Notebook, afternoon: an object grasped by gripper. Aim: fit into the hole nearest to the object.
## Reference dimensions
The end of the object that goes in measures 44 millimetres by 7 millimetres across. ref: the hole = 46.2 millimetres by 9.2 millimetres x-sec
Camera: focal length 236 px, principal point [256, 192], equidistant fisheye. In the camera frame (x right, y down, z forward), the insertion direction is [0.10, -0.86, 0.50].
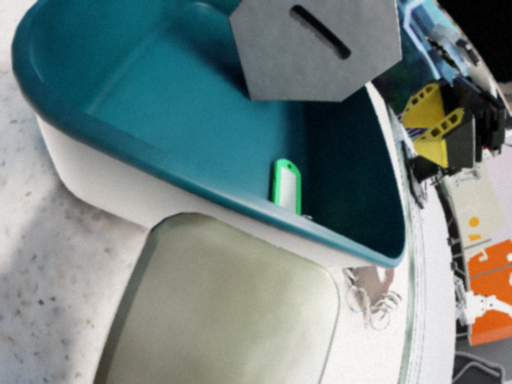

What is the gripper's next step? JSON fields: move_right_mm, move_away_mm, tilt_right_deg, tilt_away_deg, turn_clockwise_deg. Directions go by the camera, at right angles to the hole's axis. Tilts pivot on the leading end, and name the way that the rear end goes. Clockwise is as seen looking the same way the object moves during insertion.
{"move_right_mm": 22.4, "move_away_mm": 7.9, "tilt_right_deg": 10, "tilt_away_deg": 3, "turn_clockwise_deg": 12}
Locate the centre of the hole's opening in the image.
[322, 33]
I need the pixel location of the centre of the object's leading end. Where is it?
[265, 242]
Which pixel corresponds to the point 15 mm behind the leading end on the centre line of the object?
[243, 312]
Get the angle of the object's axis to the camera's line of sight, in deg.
71°
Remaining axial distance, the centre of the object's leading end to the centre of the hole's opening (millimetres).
121.1 mm
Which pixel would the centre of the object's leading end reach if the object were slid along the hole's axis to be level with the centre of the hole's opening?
[281, 25]
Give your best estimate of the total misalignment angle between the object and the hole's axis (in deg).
11°
